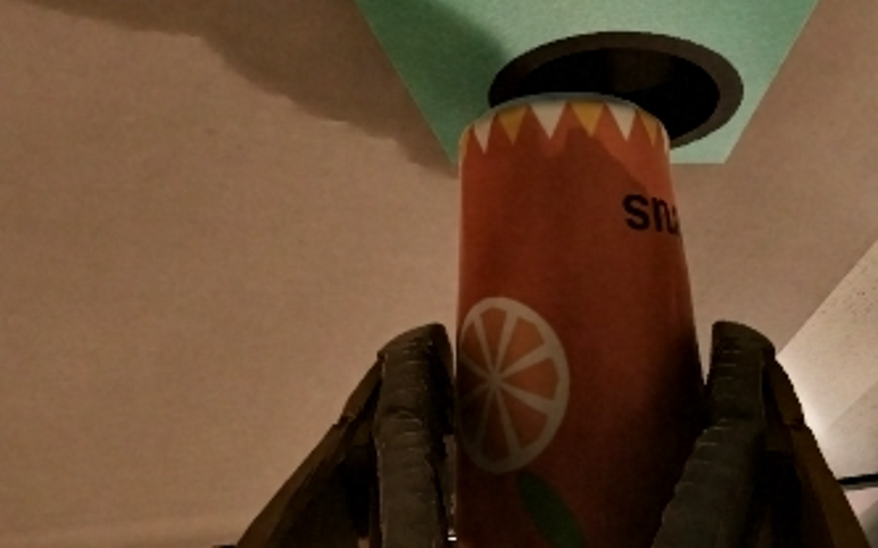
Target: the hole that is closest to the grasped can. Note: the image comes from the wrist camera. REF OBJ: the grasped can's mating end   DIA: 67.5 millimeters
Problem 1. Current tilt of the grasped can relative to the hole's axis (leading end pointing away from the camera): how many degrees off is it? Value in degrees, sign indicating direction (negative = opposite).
-5
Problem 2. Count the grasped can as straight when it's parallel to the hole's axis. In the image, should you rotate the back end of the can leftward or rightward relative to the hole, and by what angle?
Leftward, 4°
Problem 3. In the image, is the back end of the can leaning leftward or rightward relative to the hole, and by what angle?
Rightward, 4°
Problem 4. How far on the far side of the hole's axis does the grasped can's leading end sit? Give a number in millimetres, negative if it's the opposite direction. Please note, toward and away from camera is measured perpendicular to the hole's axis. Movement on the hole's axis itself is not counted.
0.1
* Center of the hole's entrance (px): (615, 107)
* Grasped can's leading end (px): (562, 126)
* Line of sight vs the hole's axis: 61 deg
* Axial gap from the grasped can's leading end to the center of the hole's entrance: 7.0 mm
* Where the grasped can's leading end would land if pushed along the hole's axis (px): (562, 107)
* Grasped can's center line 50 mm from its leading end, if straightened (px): (559, 280)
